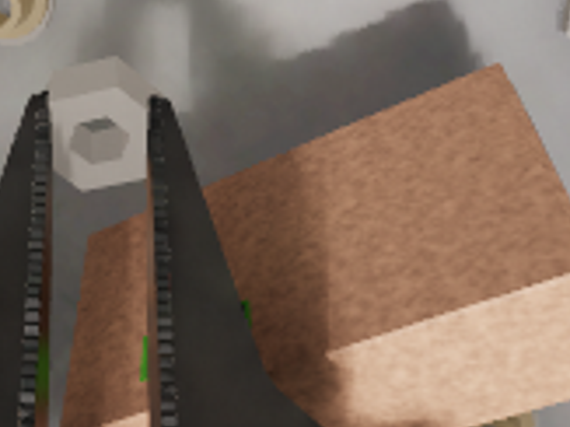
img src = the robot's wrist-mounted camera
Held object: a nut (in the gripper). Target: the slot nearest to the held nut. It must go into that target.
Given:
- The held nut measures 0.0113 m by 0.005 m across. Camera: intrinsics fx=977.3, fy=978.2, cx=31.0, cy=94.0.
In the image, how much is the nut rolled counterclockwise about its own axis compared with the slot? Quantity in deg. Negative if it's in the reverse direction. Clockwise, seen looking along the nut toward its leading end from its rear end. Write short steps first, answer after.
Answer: Across its leading end, its midline runs from (127, 175) to (165, 146)
Matched to the slot, that would run from (127, 175) to (165, 147)
So it's rolled about 1° counterclockwise
So: 1

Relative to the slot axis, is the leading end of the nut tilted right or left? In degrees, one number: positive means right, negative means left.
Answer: 14

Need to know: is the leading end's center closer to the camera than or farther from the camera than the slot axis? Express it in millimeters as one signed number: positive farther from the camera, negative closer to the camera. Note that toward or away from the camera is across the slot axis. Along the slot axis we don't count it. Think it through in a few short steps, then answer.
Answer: Leading end at (146, 161), slot at (194, 340)
Gap along the axis ≈ 23.3 mm
Pushed straight in, it lands at (258, 315)
Its miss has a component of 18.4 px closer to the camera
Scale that way ≈ 6.08 px/mm
Offset = 18.4 / 6.08 = 3.0 mm
So: -3.0

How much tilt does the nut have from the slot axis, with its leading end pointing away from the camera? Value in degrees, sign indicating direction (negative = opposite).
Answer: 0
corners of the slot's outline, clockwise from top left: (147, 337), (244, 302), (246, 343), (145, 378)
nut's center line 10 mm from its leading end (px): (72, 104)
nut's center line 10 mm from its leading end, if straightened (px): (91, 86)
